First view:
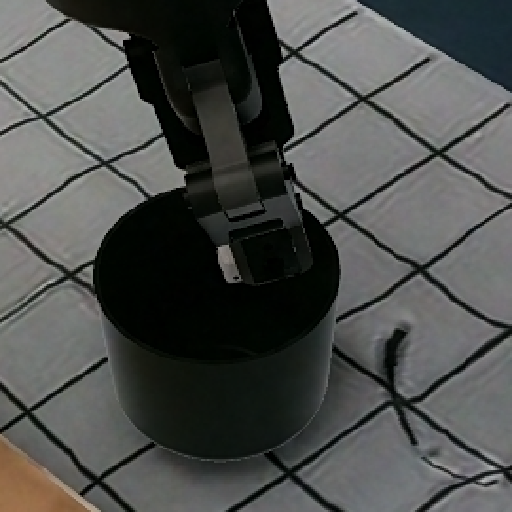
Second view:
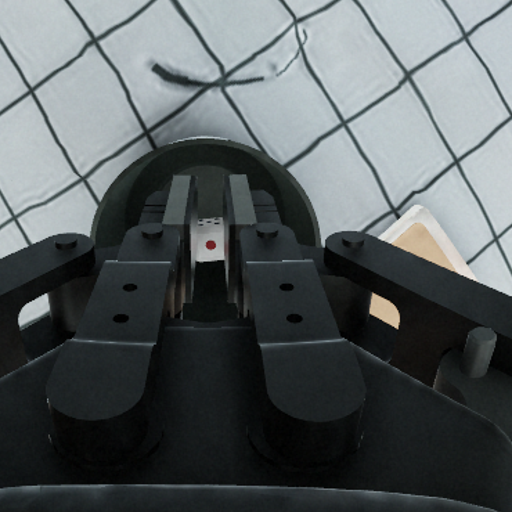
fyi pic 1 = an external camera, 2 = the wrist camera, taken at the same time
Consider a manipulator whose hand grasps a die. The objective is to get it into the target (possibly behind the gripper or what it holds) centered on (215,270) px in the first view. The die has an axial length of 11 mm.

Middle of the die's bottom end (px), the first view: (240, 270)
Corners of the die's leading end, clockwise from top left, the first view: (217, 261), (252, 253), (262, 278), (227, 287)
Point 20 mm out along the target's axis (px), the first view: (213, 225)
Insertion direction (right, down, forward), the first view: [0.13, 0.68, 0.72]
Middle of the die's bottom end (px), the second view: (211, 233)
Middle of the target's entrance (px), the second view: (205, 254)
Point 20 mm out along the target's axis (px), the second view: (205, 275)
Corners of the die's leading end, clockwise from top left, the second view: (191, 219), (226, 215), (230, 248), (195, 251)
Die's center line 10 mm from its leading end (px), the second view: (210, 243)
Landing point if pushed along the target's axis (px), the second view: (211, 233)
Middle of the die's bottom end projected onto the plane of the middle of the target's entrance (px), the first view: (240, 271)

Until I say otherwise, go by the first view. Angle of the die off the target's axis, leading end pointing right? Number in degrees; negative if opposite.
3.0

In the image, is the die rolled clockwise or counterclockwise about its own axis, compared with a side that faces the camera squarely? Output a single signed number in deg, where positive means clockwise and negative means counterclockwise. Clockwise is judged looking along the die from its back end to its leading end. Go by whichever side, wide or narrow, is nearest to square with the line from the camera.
-10.8

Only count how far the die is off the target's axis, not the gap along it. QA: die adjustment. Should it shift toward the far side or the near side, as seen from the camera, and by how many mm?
Far side, 1.0 mm

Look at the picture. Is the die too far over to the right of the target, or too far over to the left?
right

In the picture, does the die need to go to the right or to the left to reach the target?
It needs to go to the left.

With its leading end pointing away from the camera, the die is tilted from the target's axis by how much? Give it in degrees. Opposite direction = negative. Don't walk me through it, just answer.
-0.9
